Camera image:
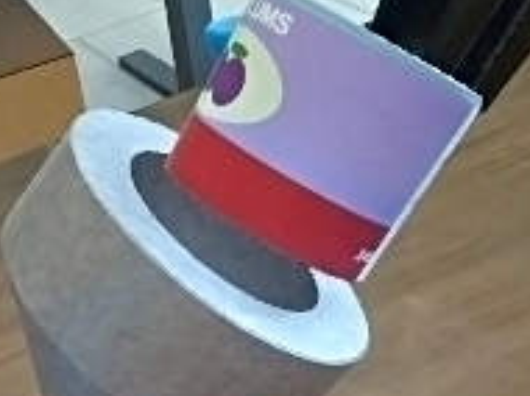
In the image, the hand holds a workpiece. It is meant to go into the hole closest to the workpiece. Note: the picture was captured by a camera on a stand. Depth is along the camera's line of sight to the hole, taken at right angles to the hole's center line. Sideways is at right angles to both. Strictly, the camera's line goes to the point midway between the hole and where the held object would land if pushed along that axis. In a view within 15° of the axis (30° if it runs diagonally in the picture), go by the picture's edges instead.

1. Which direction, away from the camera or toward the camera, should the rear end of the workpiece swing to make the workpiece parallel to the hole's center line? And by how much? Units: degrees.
toward, 9.0°
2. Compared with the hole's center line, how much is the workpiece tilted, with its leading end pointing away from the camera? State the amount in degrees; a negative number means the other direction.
-9.0
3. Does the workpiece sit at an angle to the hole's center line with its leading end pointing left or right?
right
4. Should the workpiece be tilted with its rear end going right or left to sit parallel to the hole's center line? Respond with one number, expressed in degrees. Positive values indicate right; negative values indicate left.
9.0
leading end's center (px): (263, 221)
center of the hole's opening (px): (226, 228)
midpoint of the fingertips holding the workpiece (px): (413, 97)
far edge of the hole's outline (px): (249, 202)
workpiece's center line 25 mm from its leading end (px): (311, 142)
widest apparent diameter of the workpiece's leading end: 230 px
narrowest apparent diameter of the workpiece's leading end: 35 px
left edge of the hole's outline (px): (135, 154)
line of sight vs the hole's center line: 71.0°
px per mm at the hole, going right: 3.6
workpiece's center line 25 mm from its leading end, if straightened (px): (321, 152)
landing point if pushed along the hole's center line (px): (244, 243)
